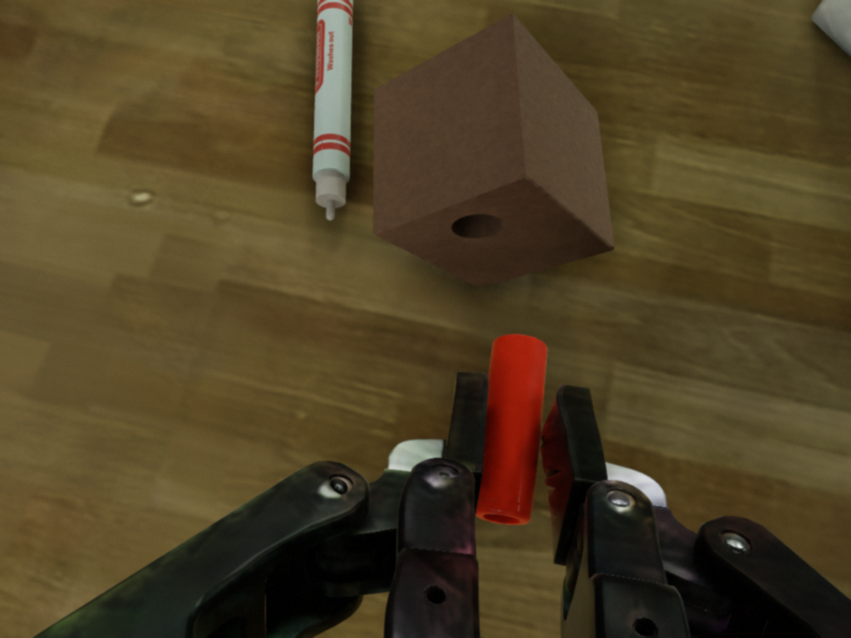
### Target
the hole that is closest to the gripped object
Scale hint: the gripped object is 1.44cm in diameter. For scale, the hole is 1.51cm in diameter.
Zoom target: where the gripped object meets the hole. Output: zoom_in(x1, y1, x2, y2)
zoom_in(290, 140, 730, 580)
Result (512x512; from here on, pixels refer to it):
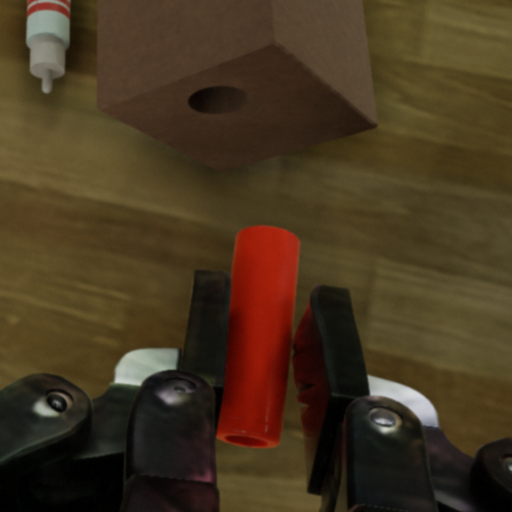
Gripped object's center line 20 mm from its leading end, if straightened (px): (274, 327)
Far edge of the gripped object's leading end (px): (267, 253)
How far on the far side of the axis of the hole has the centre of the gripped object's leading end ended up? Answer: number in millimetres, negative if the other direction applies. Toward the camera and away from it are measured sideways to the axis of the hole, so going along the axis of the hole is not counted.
-2.8
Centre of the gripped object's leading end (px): (267, 239)
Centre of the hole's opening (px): (218, 100)
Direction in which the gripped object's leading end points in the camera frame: [0.16, -0.88, 0.45]
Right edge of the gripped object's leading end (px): (300, 242)
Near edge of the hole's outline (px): (216, 86)
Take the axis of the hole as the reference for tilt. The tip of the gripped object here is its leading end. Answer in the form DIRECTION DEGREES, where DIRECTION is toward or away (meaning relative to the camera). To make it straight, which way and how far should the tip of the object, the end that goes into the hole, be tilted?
toward 10
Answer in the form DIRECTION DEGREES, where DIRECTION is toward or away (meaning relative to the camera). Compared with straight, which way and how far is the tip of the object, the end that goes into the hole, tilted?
away 10
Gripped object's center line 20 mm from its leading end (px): (258, 323)
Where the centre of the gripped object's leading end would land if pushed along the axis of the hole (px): (257, 92)
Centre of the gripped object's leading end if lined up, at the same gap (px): (226, 245)
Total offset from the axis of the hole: 10.0 mm
